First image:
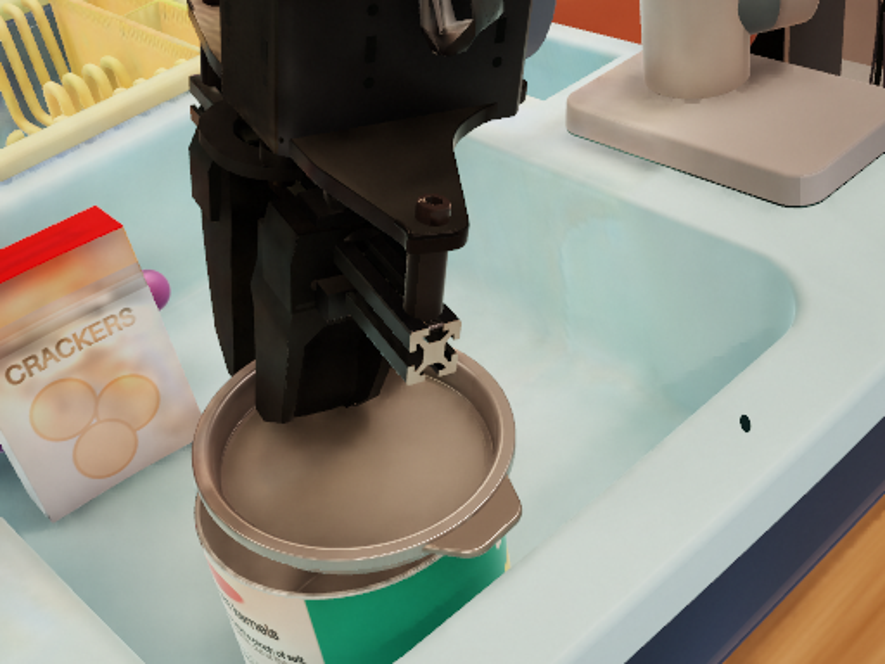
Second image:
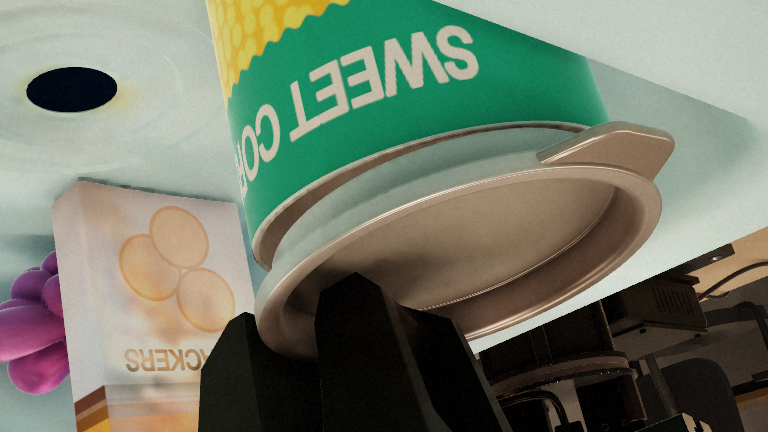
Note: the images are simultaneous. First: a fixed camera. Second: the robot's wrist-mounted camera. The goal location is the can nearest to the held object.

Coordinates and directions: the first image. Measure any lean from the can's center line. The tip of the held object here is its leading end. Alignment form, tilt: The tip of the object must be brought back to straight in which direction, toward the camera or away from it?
The tip must be brought back 4° toward the camera.

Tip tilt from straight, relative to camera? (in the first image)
4° away from the camera.

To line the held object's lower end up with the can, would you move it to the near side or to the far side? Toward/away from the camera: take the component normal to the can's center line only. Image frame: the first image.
far side

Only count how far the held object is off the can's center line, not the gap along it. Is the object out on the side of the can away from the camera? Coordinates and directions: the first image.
No

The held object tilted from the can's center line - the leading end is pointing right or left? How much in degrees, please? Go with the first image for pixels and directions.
left, 5°

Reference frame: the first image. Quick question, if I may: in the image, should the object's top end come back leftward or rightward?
It should come back 5° leftward.

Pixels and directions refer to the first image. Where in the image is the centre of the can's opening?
x=343, y=479

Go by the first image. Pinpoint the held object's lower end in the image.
x=357, y=464

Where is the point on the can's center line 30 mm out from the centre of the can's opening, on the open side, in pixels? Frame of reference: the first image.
x=311, y=361

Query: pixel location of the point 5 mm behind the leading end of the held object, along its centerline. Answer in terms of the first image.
x=355, y=446

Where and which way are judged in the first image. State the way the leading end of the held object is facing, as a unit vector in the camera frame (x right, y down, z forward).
[0.05, 0.76, 0.64]

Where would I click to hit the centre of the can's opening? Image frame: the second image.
x=438, y=219

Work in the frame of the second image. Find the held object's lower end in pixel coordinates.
x=444, y=232

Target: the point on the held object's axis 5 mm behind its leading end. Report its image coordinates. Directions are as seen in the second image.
x=454, y=260

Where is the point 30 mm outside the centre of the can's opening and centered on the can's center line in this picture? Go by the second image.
x=490, y=403

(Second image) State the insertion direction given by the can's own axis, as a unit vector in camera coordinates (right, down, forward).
[-0.23, -0.91, 0.36]

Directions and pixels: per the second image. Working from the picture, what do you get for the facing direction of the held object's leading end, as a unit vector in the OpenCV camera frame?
[-0.27, -0.86, 0.44]

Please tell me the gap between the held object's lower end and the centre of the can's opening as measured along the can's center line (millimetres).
3.7 mm

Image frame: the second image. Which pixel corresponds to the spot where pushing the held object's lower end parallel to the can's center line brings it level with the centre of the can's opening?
x=438, y=211

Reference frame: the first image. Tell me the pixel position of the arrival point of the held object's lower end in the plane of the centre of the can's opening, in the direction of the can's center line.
x=360, y=477

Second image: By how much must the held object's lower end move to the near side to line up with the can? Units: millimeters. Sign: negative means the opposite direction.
-3.5

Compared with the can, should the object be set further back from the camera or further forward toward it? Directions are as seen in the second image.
Further back

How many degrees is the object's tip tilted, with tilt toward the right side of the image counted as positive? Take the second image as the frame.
-3°

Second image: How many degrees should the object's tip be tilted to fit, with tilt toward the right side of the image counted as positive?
3°
